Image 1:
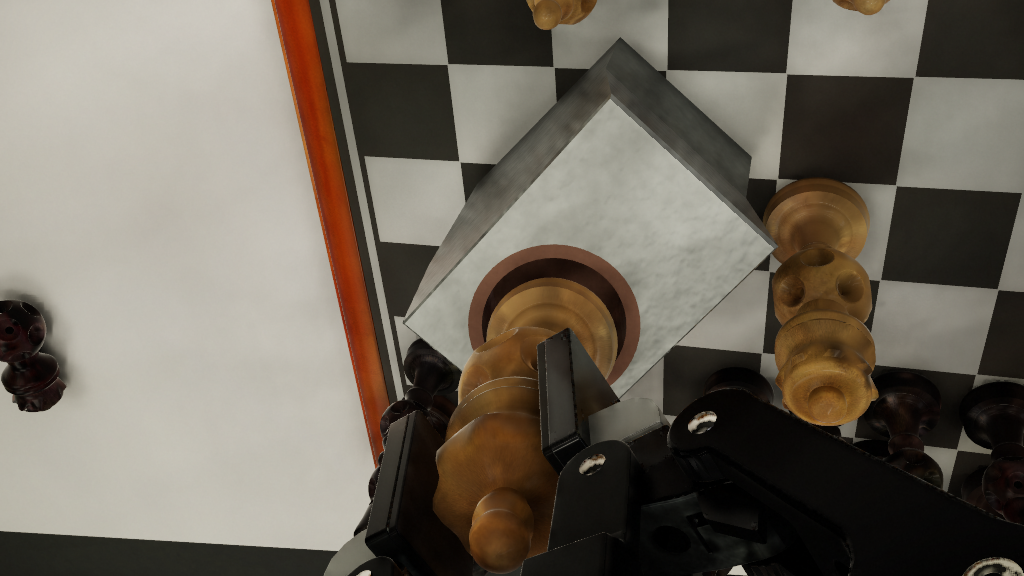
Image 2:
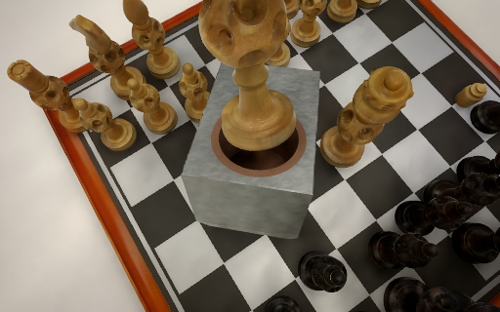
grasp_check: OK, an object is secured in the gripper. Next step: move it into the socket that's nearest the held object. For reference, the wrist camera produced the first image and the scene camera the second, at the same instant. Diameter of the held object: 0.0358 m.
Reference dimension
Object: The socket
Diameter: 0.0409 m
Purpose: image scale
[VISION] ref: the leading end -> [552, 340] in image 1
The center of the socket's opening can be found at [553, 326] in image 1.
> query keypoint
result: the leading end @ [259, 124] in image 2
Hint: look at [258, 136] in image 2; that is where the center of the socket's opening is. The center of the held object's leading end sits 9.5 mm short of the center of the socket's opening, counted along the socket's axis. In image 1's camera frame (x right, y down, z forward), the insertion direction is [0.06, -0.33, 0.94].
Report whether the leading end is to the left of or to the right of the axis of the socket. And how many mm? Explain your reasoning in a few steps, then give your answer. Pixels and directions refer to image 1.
Leading end at [552, 340], socket at [553, 326]
Gap along the axis ≈ 9.5 mm
Pushed straight in, it lands at [553, 327]
Its miss has a component of 0.6 px left
Scale that way ≈ 3.53 px/mm
Offset = 0.6 / 3.53 = 0.2 mm
=> Left, 0.2 mm
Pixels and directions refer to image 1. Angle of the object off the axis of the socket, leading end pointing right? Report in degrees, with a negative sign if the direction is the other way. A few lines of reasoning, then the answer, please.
Leading end at [552, 340]
50 mm back along its center line: [528, 395]
If it were straight, that would be at [547, 425]
The difference has a component of 20.4 px left
At about 4.45 px/mm, that's 20.4 / 4.45 = 4.6 mm
Its back end leans asin(4.6 / 50) = 5° that way, so its leading end points right
=> 5
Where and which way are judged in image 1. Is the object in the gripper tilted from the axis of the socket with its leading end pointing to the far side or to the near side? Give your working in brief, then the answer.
If it were straight, the object would be seen about 23° from end-on
It's seen about 16° from end-on
Its back end leans 23 - 16 = 7° to the near side, so its leading end points to the far side
=> Far side
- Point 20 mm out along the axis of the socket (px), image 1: [552, 355]
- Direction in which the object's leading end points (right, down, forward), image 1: [0.15, -0.20, 0.97]
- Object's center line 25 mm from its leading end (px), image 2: [252, 82]
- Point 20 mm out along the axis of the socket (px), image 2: [259, 109]
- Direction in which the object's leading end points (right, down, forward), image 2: [0.14, 0.64, 0.76]
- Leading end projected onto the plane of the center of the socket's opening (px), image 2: [258, 137]
